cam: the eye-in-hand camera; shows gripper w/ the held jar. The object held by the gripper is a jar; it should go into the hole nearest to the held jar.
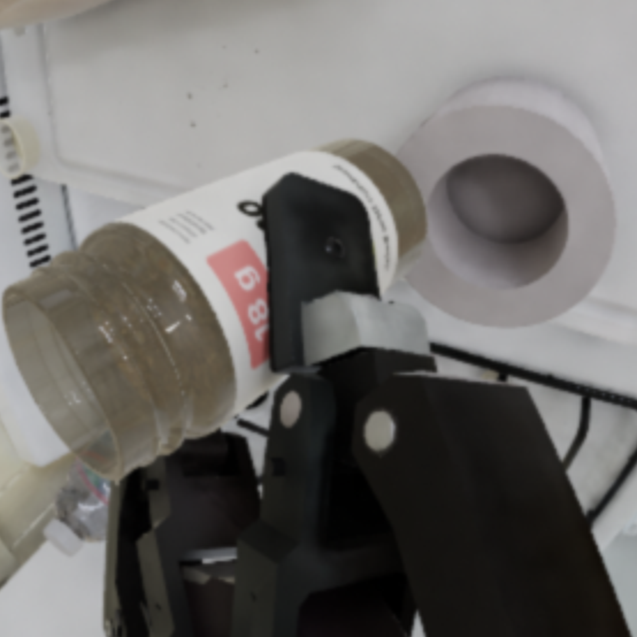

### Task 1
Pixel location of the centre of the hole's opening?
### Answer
(496, 225)

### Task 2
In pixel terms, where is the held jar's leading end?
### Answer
(361, 211)

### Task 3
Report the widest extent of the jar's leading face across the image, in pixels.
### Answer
149

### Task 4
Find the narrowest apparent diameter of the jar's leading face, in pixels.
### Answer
120

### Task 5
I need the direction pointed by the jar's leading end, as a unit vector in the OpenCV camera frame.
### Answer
[0.61, -0.36, 0.70]

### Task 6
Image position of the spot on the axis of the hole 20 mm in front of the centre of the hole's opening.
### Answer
(489, 252)

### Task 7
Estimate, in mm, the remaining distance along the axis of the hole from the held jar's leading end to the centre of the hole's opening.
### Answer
26.5 mm

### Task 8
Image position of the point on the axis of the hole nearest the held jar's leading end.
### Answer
(486, 262)

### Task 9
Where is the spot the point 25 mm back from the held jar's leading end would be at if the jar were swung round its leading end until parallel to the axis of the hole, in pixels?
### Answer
(329, 248)

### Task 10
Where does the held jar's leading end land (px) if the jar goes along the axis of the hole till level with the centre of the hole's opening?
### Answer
(387, 182)

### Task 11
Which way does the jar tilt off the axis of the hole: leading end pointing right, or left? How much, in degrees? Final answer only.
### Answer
12° right
